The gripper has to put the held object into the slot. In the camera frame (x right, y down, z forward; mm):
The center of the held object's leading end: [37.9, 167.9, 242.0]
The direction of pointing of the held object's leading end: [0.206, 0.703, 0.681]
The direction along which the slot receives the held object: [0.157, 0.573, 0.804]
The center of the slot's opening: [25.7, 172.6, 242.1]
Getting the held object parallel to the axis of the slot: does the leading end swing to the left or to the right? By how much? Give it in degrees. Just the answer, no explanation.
left, 3 deg

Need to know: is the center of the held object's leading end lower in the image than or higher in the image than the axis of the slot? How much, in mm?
higher, 3.7 mm

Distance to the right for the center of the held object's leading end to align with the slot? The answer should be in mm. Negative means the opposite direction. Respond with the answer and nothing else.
-12.5

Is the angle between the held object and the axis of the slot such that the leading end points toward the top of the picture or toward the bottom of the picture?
down
